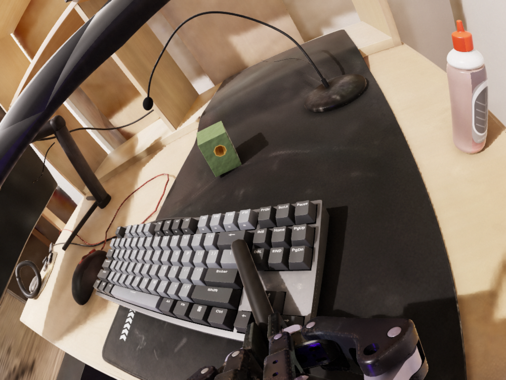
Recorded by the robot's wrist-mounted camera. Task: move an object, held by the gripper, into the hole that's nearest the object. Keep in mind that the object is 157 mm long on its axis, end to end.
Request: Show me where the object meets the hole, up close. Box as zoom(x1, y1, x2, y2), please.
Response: zoom(100, 100, 340, 340)
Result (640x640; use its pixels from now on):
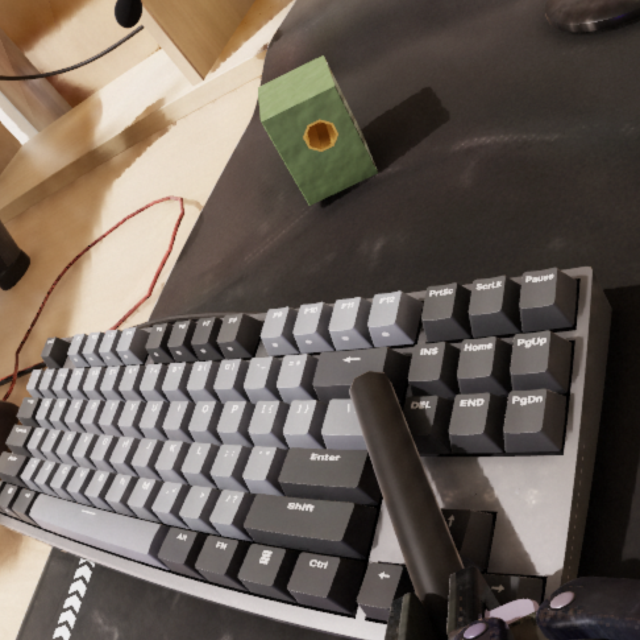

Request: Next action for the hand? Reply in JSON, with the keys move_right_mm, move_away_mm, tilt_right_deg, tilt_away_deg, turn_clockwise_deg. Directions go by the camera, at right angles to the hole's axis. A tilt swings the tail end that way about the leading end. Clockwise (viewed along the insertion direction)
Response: {"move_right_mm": 7.3, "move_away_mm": -4.4, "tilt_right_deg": -3, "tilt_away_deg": -1, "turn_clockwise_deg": 0}

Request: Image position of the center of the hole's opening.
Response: (320, 135)

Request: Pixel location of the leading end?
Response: (369, 383)

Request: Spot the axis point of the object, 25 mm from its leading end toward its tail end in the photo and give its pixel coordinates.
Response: (388, 438)

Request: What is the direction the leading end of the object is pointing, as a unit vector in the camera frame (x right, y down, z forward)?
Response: [-0.28, -0.54, 0.79]

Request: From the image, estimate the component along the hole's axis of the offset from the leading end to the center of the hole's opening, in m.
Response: 0.186

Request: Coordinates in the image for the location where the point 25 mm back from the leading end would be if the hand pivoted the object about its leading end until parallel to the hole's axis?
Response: (383, 438)

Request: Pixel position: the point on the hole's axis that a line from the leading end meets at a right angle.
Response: (387, 369)

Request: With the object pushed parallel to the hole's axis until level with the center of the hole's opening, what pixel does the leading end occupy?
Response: (310, 145)
